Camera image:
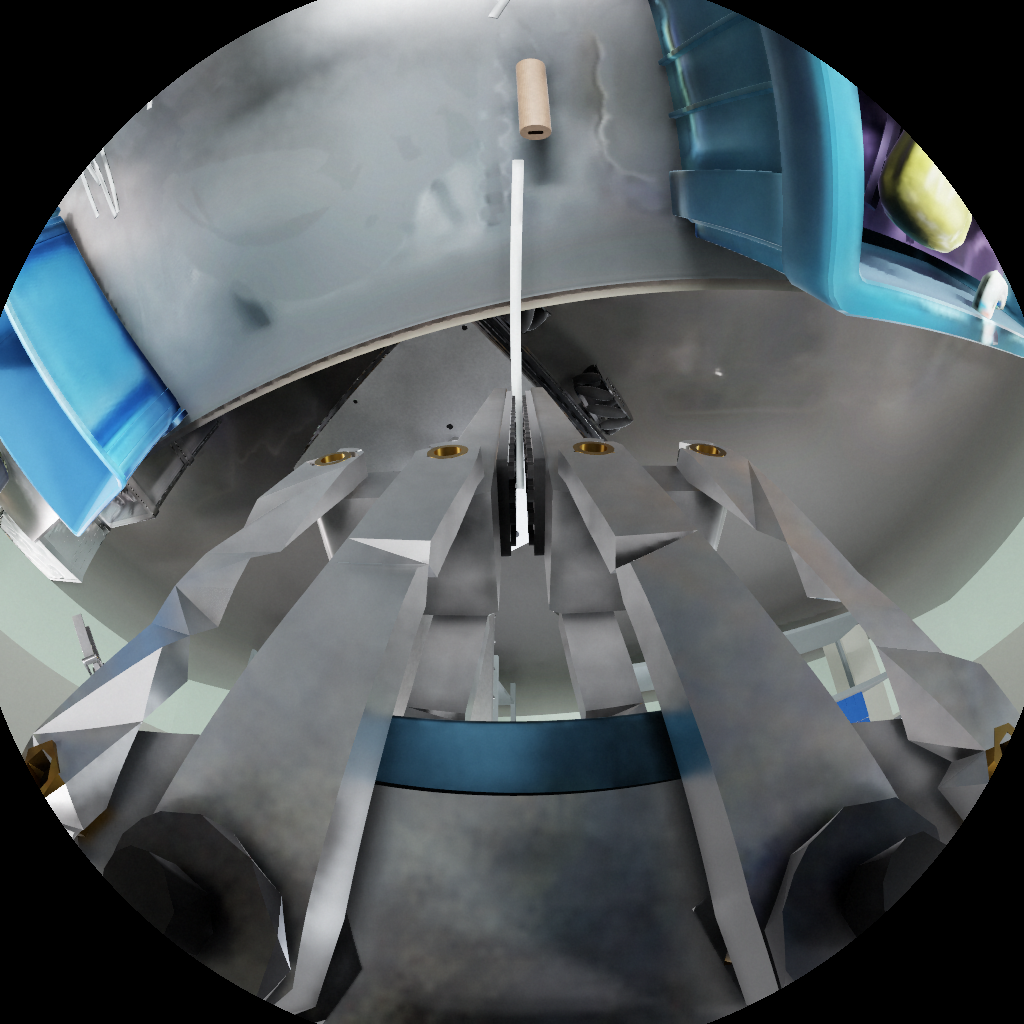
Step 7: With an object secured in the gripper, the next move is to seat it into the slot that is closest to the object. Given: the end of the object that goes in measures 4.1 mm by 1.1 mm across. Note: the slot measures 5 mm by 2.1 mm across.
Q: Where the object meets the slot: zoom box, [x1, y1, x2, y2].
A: [440, 100, 620, 280]
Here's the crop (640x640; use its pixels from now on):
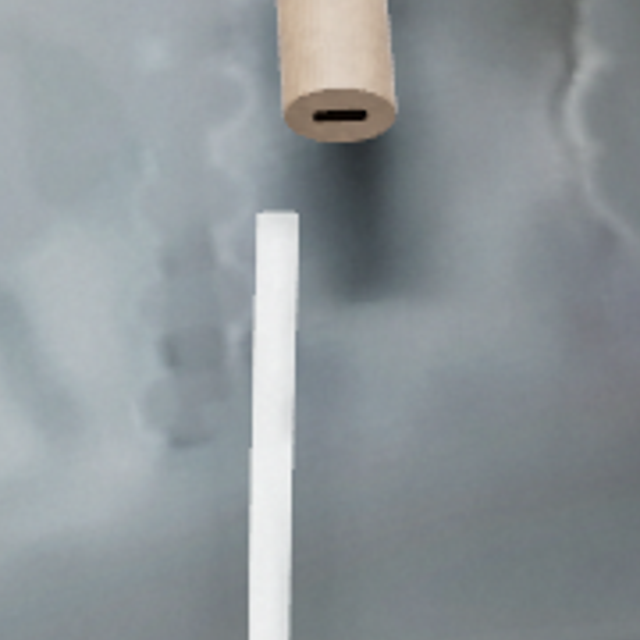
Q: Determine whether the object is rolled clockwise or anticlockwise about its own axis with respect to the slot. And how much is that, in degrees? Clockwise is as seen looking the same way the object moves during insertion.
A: Can't tell exactly from this view: probably between 18° clockwise and 17° anticlockwise. A closer look or another angle would help.
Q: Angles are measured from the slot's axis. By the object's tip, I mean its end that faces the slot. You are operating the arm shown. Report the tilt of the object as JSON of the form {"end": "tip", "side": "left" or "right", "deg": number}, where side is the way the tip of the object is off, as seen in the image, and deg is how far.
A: {"end": "tip", "side": "right", "deg": 2}
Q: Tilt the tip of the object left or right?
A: Left
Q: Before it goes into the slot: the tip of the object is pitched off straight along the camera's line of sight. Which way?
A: Toward the lens
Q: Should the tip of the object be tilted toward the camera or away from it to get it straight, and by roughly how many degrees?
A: Away from the camera, 16°
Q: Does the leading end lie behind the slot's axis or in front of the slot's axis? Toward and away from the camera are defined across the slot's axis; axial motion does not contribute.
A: in front
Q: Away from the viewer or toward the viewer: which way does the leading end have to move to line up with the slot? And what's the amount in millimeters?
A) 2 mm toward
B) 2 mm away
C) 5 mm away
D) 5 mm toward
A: C
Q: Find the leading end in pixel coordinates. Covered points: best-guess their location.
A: [278, 213]
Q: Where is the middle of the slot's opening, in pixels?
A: [339, 115]
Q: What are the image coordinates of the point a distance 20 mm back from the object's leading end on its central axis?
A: [280, 417]
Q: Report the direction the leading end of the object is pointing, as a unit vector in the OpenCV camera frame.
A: [-0.01, -0.79, -0.61]
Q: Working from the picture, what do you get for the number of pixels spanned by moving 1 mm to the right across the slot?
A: 11.1
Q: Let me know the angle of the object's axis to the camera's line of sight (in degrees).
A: 74
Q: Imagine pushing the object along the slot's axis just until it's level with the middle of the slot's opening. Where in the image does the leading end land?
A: [271, 90]
